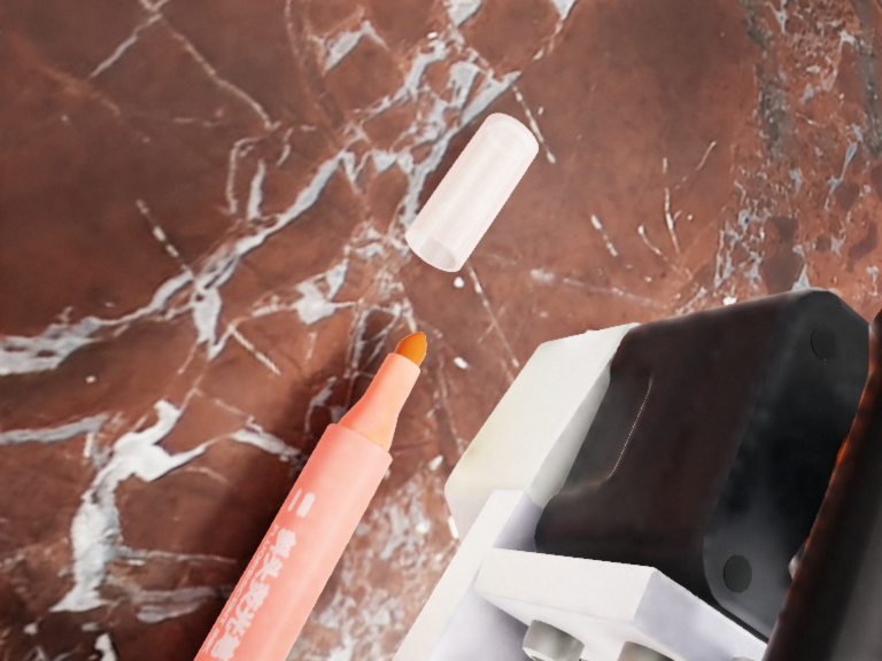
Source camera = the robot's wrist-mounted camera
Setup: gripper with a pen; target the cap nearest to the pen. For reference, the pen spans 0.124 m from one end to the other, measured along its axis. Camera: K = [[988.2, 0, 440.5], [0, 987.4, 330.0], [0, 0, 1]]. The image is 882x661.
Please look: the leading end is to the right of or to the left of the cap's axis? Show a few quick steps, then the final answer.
Leading end at [420, 334], cap at [432, 251]
Gap along the axis ≈ 18.8 mm
Pushed straight in, it lands at [464, 267]
Its miss has a component of 35.3 px right
Scale that way ≈ 4.56 px/mm
Offset = 35.3 / 4.56 = 7.7 mm
=> Right

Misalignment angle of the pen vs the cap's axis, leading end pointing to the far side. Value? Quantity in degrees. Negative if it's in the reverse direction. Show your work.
Leading end at [420, 334]
50 mm back along its center line: [302, 547]
If it were straight, that would be at [286, 537]
The difference has a component of 0.6 px to the far side
At about 0.55 px/mm, that's 0.6 / 0.55 = 1.1 mm
Its rear end leans asin(1.1 / 50) = 1° that way, so its leading end points to the near side
=> -1

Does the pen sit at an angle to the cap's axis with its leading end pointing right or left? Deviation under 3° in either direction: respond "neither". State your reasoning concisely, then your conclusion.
Leading end at [420, 334]
50 mm back along its center line: [302, 547]
If it were straight, that would be at [286, 537]
The difference has a component of 18.8 px right
At about 5.13 px/mm, that's 18.8 / 5.13 = 3.7 mm
Its rear end leans asin(3.7 / 50) = 4° that way, so its leading end points left
=> Left

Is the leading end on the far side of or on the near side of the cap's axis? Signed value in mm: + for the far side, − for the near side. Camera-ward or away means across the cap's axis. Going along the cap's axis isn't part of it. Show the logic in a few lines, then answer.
Leading end at [420, 334], cap at [432, 251]
Gap along the axis ≈ 18.8 mm
Pushed straight in, it lands at [464, 267]
Its miss has a component of 4.7 px to the near side
Scale that way ≈ 1.86 px/mm
Offset = 4.7 / 1.86 = 2.5 mm
=> -2.5

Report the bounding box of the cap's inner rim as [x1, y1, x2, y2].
[411, 234, 454, 267]

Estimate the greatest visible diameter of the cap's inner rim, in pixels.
51 px

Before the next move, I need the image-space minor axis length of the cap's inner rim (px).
21 px

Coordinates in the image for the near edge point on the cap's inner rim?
[438, 242]

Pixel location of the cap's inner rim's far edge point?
[427, 260]

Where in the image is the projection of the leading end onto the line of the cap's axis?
[387, 317]

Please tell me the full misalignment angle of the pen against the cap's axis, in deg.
4°

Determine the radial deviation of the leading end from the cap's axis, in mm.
8.1 mm
